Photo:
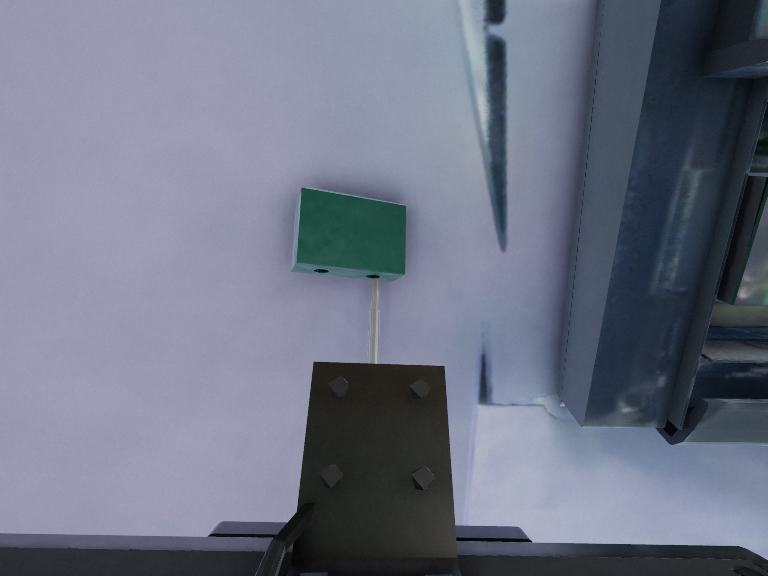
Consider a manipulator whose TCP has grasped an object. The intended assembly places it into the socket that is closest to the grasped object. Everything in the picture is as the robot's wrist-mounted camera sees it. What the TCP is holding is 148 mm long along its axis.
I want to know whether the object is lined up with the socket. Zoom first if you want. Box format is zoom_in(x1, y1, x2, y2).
zoom_in(310, 250, 410, 350)
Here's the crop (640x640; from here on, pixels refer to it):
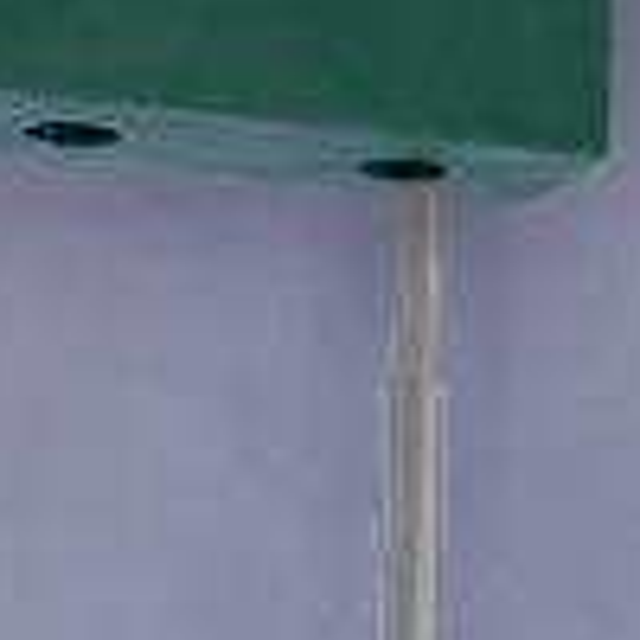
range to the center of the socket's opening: 19.0 cm
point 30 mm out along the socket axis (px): (391, 586)
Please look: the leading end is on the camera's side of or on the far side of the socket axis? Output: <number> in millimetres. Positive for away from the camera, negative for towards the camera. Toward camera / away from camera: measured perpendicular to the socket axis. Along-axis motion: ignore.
+2.0
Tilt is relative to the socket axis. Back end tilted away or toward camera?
toward
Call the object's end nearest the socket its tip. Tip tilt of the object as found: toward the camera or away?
As found, the tip is tilted 13° away from the camera.
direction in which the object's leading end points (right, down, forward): [0.02, -0.91, 0.42]
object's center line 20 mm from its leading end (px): (411, 446)
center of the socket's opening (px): (403, 170)
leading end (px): (420, 190)
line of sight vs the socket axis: 76°
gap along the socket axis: 1.0 mm
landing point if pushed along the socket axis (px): (420, 177)
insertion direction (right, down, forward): [0.02, -0.98, 0.21]
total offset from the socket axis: 2.4 mm
